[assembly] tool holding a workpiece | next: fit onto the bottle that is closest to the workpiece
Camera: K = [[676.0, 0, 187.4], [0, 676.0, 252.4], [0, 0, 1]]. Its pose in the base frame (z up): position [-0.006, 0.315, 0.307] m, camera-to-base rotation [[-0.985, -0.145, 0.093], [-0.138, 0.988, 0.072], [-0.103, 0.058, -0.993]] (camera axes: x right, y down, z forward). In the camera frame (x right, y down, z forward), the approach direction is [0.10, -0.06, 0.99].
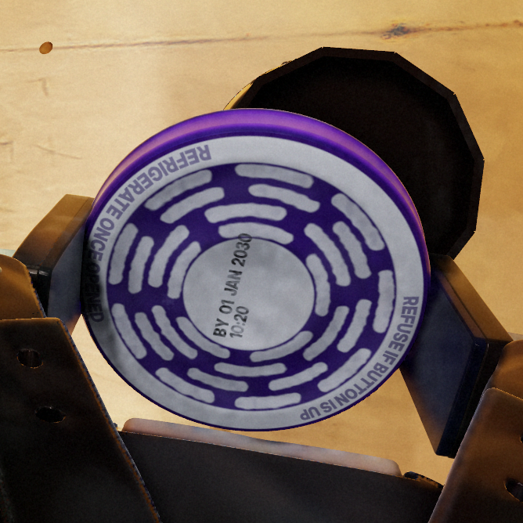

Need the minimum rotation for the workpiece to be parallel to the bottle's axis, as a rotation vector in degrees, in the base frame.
[24, 3, 0]

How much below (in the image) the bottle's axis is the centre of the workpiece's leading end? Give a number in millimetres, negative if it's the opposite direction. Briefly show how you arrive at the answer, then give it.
Leading end at x=249, y=274, bottle at x=343, y=183
Gap along the axis ≈ 18.8 mm
Pushed straight on, it lands at x=250, y=267
Its miss has a component of 84.4 px toward the bottom of the picture
Scale that way ≈ 4.52 px/mm
Offset = 84.4 / 4.52 = 18.7 mm
So: 18.7

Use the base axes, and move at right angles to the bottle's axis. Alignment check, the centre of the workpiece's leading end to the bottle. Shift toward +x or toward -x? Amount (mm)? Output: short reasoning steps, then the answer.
Move to the right ≈ 20.3 mm, along [-0.99, -0.14, 0.00]
Move toward the bottom of the picture ≈ -18.7 mm, along [-0.14, 0.99, 0.00]
x: 20.3 × -0.99 + -18.7 × -0.14 = -17.5 mm
So: 17.5 mm -x

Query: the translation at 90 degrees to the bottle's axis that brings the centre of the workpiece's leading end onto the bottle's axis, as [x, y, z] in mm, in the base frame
[-17.5, -21.3, 0.0]

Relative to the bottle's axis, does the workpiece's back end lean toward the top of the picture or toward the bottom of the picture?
Down

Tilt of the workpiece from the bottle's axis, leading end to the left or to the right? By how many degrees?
1° right

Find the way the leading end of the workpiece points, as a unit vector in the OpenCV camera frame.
[0.11, -0.46, 0.88]
